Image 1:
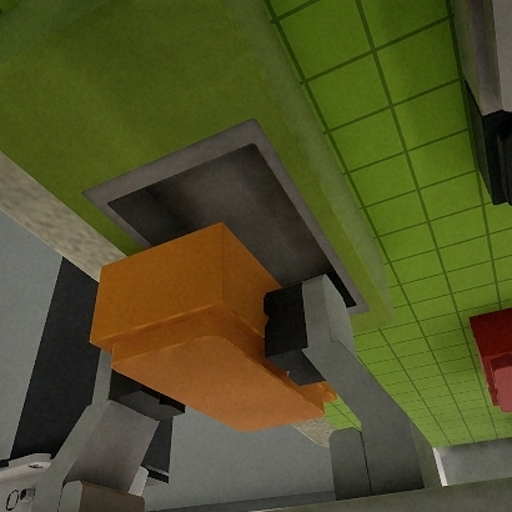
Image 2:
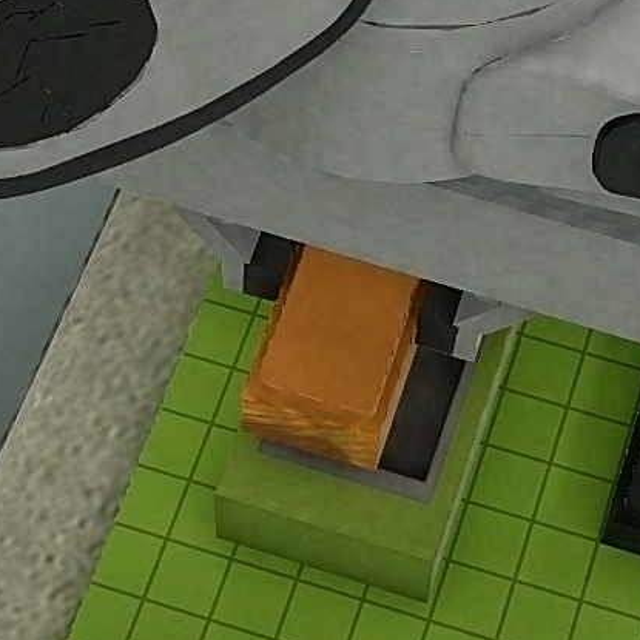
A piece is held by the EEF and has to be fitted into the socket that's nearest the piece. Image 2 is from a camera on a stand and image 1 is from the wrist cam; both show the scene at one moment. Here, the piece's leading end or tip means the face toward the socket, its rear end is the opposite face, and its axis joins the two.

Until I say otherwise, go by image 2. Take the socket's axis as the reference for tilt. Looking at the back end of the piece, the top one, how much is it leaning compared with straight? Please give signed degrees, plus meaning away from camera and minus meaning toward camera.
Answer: -2°
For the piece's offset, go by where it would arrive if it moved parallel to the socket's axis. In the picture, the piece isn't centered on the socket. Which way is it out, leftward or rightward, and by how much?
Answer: Leftward, 10.3 mm
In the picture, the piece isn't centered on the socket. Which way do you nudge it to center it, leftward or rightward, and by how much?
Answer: Rightward, 10.3 mm
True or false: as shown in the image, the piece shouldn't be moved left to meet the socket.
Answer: True
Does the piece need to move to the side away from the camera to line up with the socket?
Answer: Yes
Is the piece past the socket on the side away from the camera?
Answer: No
